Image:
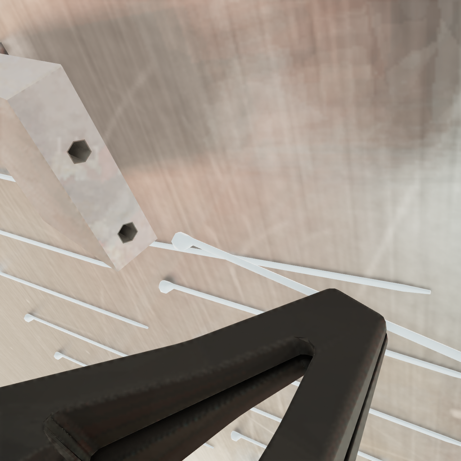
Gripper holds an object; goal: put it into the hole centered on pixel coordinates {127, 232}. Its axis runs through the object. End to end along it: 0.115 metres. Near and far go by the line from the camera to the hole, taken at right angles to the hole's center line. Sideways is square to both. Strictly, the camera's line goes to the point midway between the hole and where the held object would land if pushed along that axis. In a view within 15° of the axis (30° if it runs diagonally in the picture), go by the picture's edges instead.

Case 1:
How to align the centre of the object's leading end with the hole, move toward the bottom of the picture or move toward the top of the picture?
down
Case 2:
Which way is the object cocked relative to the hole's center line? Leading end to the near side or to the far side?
near side
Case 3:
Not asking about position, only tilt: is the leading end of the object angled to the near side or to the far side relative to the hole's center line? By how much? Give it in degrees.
7° to the near side
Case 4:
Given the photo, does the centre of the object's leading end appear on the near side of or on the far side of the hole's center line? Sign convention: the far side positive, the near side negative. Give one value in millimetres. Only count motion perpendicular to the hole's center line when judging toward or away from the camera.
+10
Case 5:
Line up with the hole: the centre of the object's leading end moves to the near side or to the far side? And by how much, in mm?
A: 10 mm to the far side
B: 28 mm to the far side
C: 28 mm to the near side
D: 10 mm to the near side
D
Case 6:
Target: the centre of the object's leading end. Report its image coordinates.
(174, 238)
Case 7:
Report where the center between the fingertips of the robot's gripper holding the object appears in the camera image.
(361, 309)
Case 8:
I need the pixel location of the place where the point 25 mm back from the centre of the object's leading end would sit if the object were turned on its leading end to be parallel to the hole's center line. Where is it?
(235, 270)
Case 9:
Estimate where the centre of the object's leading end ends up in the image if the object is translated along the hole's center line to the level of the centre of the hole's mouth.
(160, 231)
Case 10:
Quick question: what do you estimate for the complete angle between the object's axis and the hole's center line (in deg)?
8
